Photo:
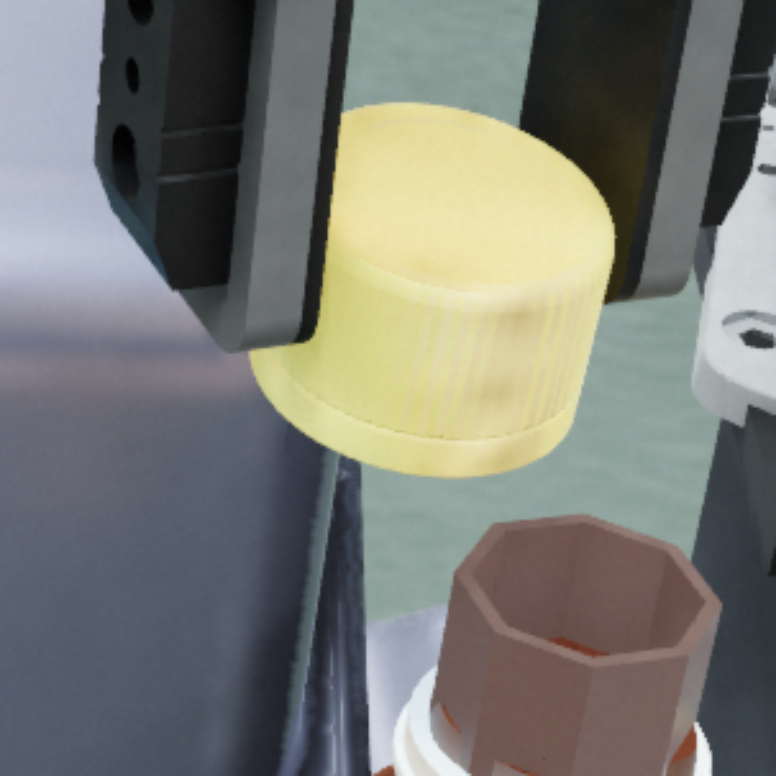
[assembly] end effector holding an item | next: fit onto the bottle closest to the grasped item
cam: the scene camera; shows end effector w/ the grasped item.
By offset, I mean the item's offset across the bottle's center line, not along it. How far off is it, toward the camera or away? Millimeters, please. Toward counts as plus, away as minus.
-1.3 mm
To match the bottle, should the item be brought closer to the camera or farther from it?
Closer
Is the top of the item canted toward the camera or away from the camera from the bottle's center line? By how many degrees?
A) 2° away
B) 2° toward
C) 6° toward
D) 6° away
C
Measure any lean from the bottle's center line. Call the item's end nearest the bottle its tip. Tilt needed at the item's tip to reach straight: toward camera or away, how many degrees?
Toward, 6°
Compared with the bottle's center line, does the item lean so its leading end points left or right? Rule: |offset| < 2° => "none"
left
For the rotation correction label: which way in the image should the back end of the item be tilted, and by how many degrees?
Left, 3°
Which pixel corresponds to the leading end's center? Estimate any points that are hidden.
x=415, y=371
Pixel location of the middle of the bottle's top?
x=589, y=588
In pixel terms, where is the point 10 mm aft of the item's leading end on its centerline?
x=436, y=280
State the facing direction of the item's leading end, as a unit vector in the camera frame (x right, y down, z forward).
[-0.19, 0.78, 0.59]
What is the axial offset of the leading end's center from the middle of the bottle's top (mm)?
18.5
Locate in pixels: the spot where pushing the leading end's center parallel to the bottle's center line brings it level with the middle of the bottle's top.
x=388, y=544
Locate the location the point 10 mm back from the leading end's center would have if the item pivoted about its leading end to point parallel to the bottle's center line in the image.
x=431, y=273
